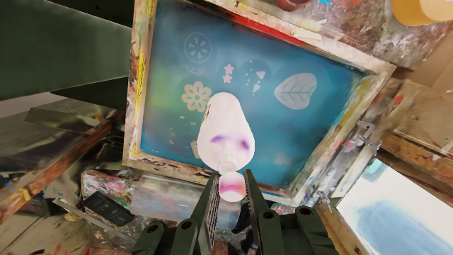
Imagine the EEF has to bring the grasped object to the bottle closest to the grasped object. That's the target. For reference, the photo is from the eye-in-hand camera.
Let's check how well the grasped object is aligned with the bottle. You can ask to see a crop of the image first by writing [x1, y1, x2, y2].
[160, 130, 260, 230]
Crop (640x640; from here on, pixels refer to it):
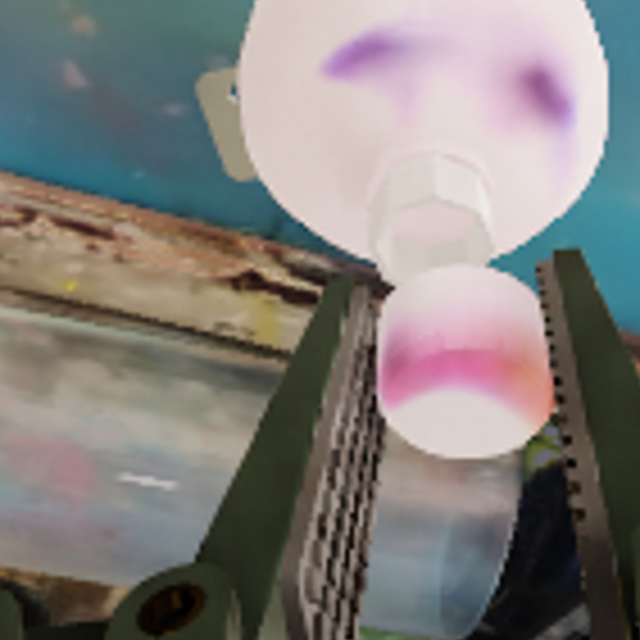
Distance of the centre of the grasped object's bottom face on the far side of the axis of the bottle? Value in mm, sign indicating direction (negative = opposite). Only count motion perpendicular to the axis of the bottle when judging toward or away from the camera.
+5
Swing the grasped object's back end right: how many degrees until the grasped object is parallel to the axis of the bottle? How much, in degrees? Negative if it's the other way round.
0
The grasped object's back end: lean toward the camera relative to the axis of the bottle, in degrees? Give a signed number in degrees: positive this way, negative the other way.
-2
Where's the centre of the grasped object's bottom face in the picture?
(462, 327)
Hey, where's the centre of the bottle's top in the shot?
(431, 248)
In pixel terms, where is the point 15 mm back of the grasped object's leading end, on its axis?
(466, 401)
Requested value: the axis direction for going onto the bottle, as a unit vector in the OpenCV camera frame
[-0.02, -0.41, 0.91]
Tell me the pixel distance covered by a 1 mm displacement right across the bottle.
5.7
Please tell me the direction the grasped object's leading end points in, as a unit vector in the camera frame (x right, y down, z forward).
[-0.01, -0.44, 0.90]
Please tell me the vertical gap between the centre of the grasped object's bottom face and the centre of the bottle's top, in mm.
15 mm
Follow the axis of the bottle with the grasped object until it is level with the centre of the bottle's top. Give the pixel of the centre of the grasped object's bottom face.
(457, 267)
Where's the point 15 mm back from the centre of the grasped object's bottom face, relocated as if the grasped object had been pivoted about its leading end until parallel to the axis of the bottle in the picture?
(467, 399)
